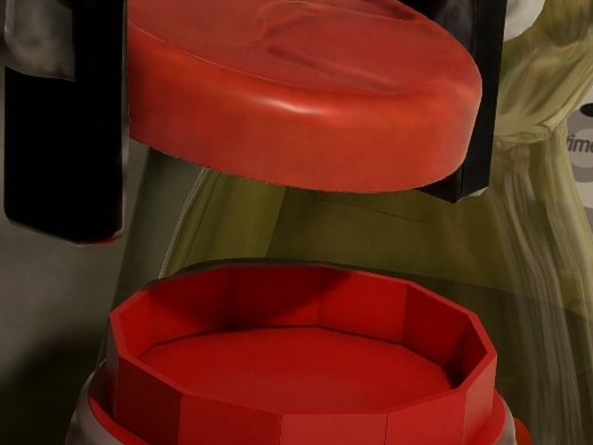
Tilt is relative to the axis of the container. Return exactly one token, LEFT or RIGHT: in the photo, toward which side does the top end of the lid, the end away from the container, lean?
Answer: RIGHT
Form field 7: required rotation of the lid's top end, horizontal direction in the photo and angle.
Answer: Left, 10°
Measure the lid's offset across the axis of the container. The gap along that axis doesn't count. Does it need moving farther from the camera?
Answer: No.
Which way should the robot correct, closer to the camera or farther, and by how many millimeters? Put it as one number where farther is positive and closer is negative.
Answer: -16 mm
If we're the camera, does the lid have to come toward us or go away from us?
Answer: toward us
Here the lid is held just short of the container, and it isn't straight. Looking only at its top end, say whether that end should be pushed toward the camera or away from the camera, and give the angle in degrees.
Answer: Away from the camera, 2°
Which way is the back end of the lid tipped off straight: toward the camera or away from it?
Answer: The back end is tipped toward the camera.
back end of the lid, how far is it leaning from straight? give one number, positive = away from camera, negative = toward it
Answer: -2°
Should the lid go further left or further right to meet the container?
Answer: right
